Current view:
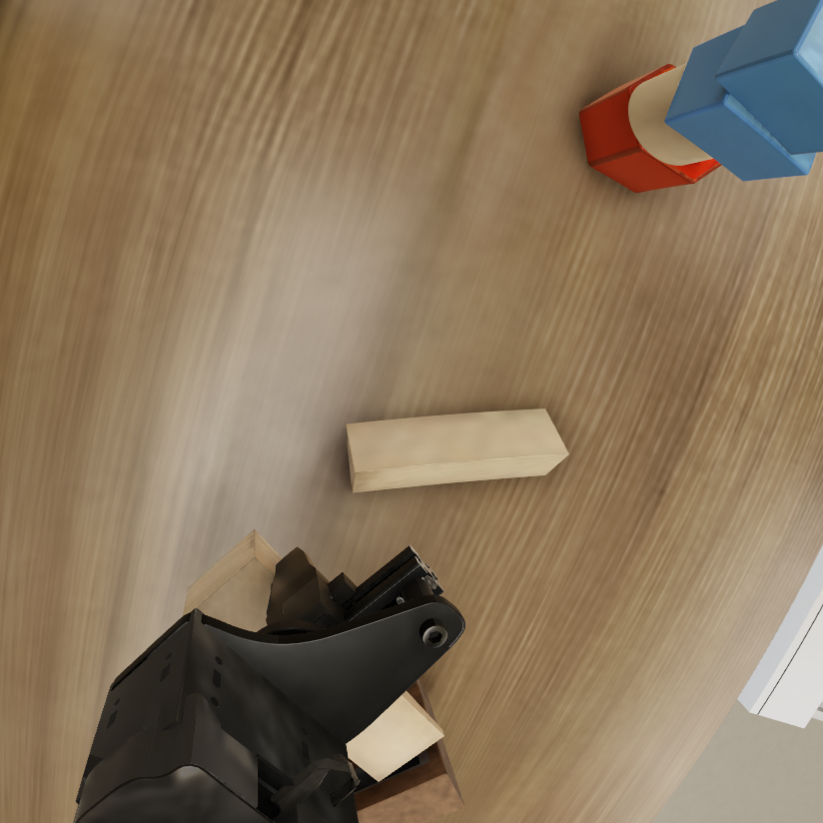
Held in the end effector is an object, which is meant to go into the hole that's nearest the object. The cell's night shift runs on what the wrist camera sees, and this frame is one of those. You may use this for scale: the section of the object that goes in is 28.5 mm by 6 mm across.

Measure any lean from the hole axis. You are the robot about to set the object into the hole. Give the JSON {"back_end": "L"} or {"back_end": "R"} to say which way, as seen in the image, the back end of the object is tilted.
{"back_end": "L"}
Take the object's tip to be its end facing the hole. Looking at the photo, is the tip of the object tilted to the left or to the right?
To the right.
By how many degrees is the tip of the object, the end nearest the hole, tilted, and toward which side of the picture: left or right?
13.0° to the right
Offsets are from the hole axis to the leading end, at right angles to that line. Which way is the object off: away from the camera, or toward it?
toward
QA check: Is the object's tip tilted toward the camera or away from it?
The tip is tilted 4.1° toward the camera.
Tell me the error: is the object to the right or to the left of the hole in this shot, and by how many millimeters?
To the right, 13.6 millimeters
